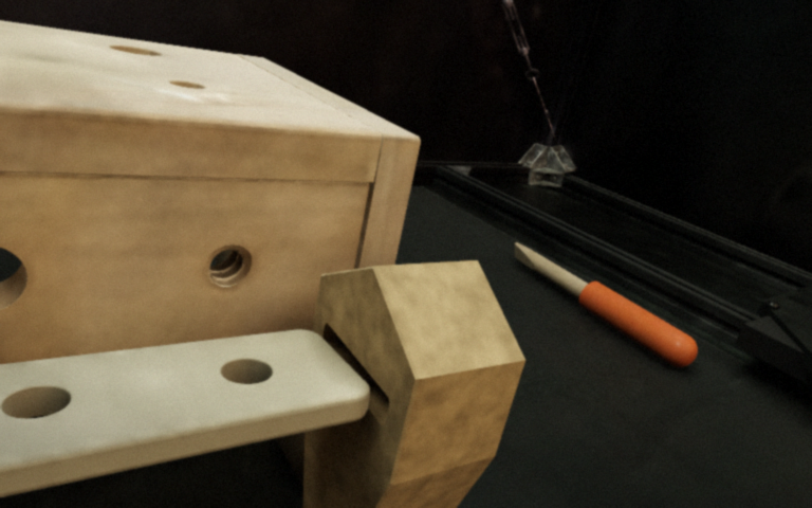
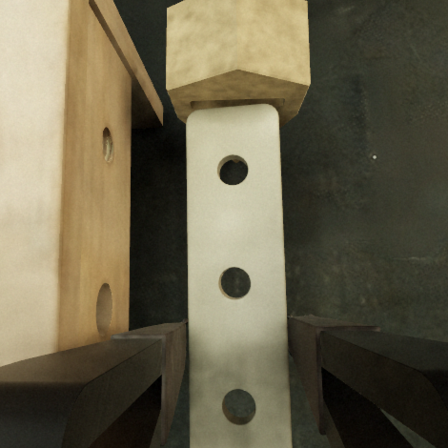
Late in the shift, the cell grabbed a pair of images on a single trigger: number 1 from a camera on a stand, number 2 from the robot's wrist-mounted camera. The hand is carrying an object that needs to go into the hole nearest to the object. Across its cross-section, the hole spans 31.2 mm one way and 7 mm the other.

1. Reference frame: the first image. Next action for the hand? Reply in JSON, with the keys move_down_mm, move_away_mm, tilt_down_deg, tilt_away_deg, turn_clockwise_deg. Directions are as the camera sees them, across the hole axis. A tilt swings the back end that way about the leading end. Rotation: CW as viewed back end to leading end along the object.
{"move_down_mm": 0.6, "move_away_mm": -1.5, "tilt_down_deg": 0, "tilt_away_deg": 1, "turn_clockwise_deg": 5}

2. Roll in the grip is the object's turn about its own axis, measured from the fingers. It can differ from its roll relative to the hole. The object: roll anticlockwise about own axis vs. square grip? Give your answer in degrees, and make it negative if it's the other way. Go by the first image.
5
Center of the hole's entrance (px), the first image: [352, 370]
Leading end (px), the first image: [343, 369]
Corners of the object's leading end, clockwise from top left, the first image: [318, 328], [376, 388], [371, 415], [314, 353]
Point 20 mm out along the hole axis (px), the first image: [263, 384]
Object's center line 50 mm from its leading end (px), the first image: [86, 410]
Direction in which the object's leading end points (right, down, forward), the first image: [0.83, -0.04, 0.56]
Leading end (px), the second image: [232, 108]
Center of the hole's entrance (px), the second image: [237, 103]
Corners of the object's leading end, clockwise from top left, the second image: [190, 107], [273, 101], [273, 108], [193, 114]
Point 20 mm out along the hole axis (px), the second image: [237, 162]
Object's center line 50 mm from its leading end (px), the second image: [236, 259]
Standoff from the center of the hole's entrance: 1.4 mm
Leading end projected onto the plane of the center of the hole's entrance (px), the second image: [232, 104]
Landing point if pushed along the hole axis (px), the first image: [348, 368]
